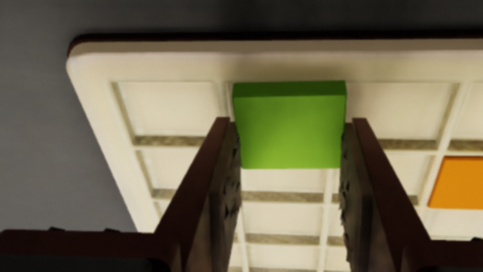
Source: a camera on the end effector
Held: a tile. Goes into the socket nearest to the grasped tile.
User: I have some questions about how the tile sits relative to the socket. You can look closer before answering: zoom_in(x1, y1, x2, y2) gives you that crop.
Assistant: zoom_in(190, 10, 430, 250)
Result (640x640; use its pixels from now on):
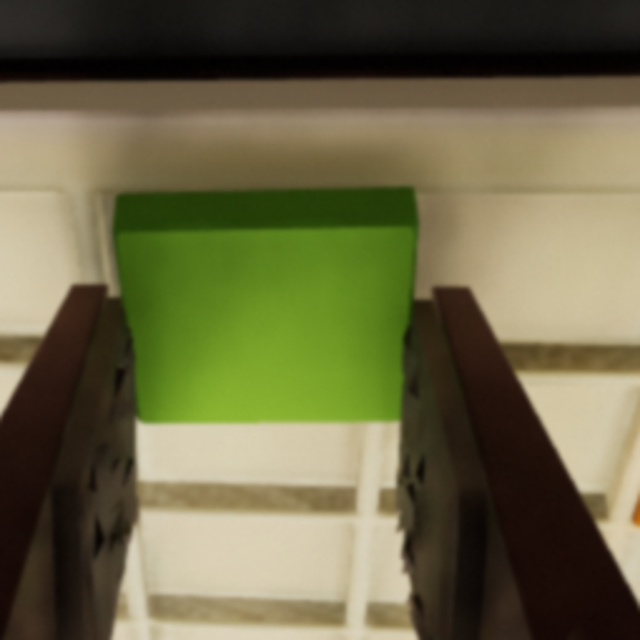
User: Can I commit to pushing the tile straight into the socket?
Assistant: Not yet. Swing the tile's rear end 6° away from the camera, pivoting on its leading end. Shift the tile 2.7 mm left and 4.6 mm away from the camera. Then guide it straight in.
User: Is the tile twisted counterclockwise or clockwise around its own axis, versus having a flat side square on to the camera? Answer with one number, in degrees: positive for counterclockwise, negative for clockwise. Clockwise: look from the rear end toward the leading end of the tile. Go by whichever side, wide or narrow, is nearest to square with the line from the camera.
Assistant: 2
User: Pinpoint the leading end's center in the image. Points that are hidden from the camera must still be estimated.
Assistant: [267, 296]
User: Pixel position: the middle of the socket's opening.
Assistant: [239, 285]
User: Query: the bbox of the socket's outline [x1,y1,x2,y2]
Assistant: [91, 187, 387, 371]
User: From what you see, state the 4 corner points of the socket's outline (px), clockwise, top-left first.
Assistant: [91, 187], [387, 192], [370, 371], [114, 364]
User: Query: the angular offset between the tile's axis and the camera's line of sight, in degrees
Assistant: 45°
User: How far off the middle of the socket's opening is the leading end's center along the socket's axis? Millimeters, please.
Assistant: 5.1 mm
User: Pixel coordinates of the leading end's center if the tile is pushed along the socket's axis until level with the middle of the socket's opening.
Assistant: [269, 255]
